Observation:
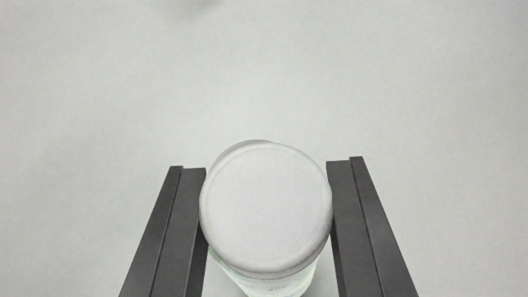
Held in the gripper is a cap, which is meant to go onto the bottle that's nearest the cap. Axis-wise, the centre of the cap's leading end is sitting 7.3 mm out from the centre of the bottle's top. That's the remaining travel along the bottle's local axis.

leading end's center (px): (267, 213)
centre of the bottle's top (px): (255, 184)
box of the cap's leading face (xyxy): [204, 155, 331, 279]
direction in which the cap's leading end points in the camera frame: [0.07, 0.39, 0.92]
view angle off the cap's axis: 14.6°
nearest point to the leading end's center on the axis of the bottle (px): (253, 177)
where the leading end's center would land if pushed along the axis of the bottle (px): (268, 219)

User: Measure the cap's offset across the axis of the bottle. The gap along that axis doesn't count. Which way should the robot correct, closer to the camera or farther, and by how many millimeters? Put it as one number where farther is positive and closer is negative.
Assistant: +12.9 mm

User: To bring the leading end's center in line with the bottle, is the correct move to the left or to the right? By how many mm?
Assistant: left, 1.9 mm
